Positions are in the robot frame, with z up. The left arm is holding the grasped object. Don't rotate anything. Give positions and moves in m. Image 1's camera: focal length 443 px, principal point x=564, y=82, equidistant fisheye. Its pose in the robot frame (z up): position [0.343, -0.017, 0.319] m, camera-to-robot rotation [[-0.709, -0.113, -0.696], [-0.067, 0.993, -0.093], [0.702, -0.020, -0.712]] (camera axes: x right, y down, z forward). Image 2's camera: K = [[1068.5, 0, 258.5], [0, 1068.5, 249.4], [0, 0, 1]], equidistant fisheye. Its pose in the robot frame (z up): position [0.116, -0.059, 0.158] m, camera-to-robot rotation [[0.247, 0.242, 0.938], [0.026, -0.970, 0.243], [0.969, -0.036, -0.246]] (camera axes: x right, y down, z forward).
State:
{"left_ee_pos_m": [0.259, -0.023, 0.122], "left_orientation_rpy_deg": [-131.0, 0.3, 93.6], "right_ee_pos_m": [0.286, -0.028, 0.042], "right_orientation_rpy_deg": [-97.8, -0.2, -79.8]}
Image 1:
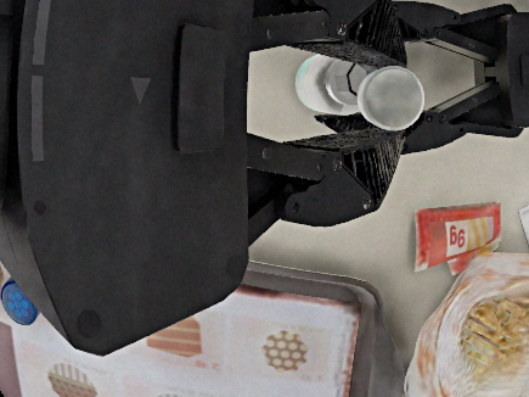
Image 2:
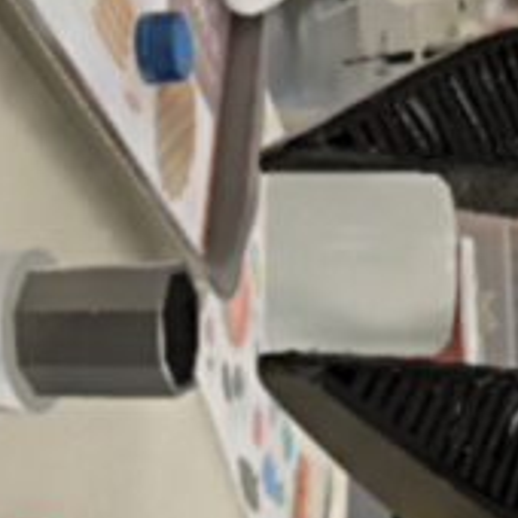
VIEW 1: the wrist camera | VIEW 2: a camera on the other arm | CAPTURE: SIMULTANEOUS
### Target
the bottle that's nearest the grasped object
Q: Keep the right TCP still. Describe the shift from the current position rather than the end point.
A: [0.000, 0.000, 0.000]
